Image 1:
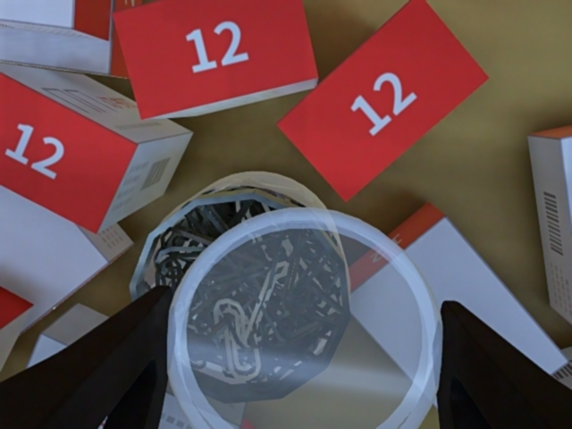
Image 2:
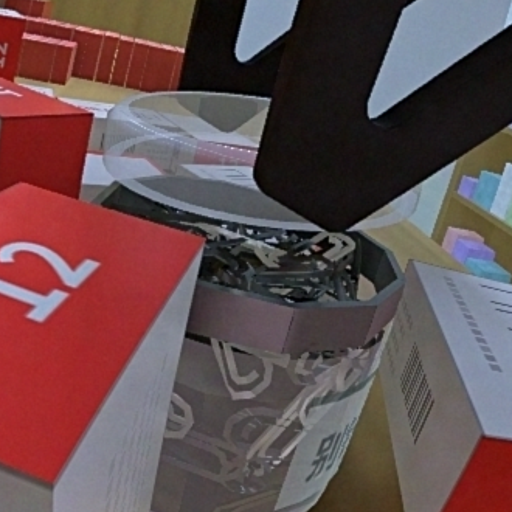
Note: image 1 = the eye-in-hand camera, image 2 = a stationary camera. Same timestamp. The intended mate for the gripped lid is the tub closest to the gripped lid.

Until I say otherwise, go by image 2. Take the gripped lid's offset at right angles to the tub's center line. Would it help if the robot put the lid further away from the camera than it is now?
No

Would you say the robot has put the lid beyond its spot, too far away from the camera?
Yes

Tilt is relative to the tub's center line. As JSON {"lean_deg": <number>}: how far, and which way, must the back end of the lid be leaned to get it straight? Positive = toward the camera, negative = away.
{"lean_deg": -2.2}

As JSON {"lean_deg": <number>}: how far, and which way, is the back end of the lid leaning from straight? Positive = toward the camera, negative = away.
{"lean_deg": 2.2}

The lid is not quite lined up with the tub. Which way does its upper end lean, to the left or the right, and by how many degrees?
To the left, 6.1°

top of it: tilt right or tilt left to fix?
right

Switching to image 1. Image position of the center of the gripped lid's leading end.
(303, 337)

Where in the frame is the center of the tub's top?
(239, 302)

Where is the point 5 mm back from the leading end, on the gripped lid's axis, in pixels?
(303, 345)

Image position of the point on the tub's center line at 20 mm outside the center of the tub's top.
(225, 339)

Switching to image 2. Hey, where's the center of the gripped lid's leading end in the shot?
(262, 170)

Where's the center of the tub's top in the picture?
(252, 228)

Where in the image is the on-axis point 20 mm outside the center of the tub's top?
(286, 102)

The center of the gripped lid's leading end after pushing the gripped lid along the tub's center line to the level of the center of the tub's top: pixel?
(254, 200)

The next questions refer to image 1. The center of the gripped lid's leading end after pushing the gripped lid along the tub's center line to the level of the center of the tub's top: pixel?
(303, 327)
